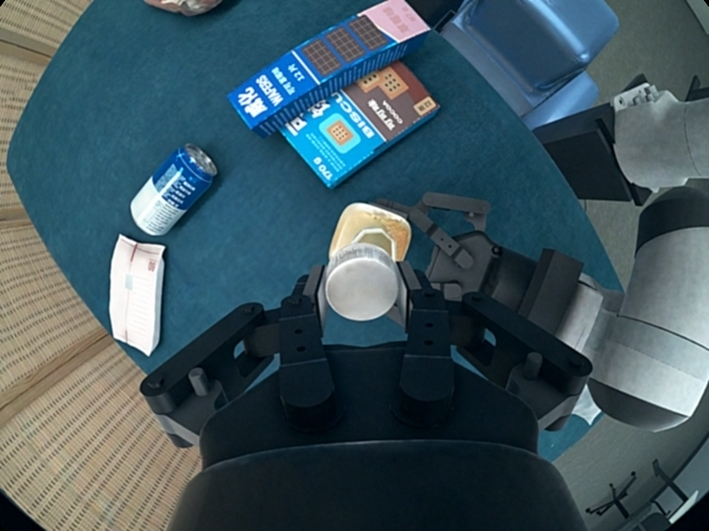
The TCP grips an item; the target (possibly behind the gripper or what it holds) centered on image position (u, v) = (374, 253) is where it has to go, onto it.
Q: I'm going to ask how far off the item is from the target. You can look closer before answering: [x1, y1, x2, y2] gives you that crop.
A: [300, 190, 450, 340]
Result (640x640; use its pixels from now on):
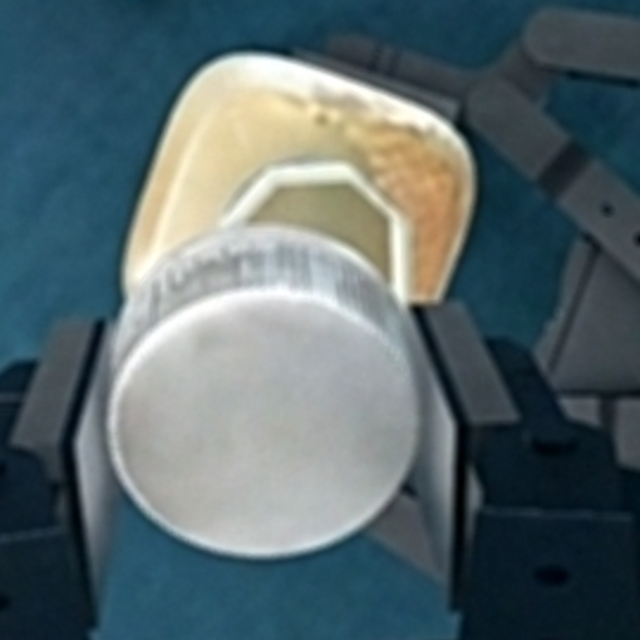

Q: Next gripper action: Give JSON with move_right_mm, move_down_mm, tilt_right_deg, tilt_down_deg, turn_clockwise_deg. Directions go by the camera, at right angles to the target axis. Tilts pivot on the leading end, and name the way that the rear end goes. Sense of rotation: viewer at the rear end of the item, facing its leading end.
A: {"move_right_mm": 9.4, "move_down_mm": -5.5, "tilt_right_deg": 0, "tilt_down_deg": -14, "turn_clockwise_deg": 0}

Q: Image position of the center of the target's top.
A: (316, 268)

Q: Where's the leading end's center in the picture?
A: (261, 361)

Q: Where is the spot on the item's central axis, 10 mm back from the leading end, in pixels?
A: (263, 400)

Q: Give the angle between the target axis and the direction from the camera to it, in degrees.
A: 10°

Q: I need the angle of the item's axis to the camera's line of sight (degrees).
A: 28°

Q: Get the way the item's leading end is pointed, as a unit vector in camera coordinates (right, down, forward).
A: [0.00, -0.43, 0.90]

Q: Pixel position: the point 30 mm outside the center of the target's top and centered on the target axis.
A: (332, 305)

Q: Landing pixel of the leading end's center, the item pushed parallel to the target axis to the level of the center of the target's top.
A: (254, 303)

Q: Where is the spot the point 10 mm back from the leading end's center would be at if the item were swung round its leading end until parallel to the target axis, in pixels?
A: (264, 381)

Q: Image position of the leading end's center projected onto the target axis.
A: (338, 318)
